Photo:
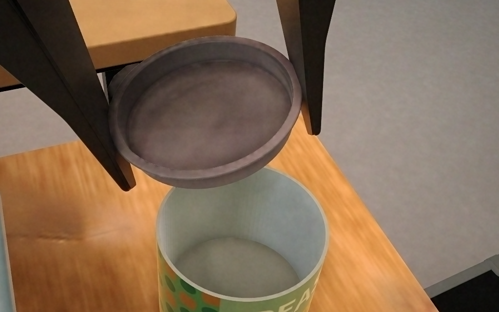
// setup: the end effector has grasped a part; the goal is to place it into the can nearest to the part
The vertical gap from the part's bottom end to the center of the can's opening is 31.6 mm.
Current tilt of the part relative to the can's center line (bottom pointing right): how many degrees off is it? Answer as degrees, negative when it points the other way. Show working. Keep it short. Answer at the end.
Bottom at [209, 120]
10 mm back along its center line: [203, 100]
If it were straight, that would be at [210, 98]
The difference has a component of 6.2 px left
At about 2.98 px/mm, that's 6.2 / 2.98 = 2.1 mm
Its tail end leans asin(2.1 / 10) = 12° that way, so its bottom points right
Answer: 12

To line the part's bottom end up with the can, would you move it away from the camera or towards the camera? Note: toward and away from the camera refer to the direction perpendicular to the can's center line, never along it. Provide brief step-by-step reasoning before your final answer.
Bottom at [209, 120], can at [243, 224]
Gap along the axis ≈ 31.6 mm
Pushed straight in, it lands at [207, 180]
Its miss has a component of 41.5 px away from the camera
Scale that way ≈ 2.04 px/mm
Offset = 41.5 / 2.04 = 20.3 mm
Answer: Towards

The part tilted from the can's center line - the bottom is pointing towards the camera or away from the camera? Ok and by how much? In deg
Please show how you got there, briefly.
Bottom at [209, 120]
10 mm back along its center line: [203, 100]
If it were straight, that would be at [210, 98]
The difference has a component of 1.8 px towards the camera
At about 1.91 px/mm, that's 1.8 / 1.91 = 0.9 mm
Its tail end leans asin(0.9 / 10) = 5° that way, so its bottom points away from the camera
Answer: Away, 5 degrees

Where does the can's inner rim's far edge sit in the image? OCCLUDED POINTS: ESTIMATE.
[245, 164]

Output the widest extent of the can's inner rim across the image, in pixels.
166 px

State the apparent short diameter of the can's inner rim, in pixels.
133 px

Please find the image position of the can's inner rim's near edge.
[240, 299]

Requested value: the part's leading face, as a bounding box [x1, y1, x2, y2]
[126, 62, 293, 189]

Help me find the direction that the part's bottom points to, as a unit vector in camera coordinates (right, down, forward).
[0.14, 0.63, 0.76]

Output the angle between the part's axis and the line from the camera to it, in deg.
45 degrees
